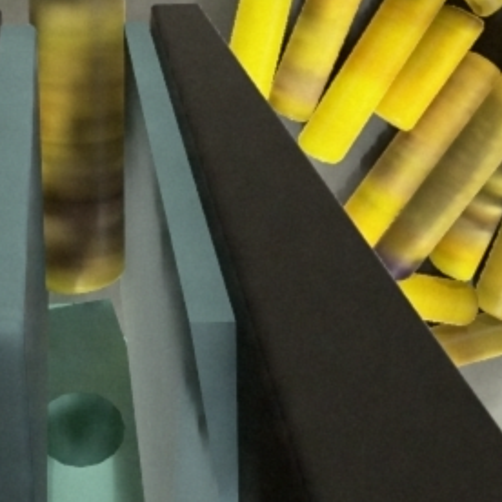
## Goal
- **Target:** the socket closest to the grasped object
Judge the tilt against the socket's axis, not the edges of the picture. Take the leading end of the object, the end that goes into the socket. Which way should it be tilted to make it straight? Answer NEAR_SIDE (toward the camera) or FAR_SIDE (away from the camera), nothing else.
FAR_SIDE
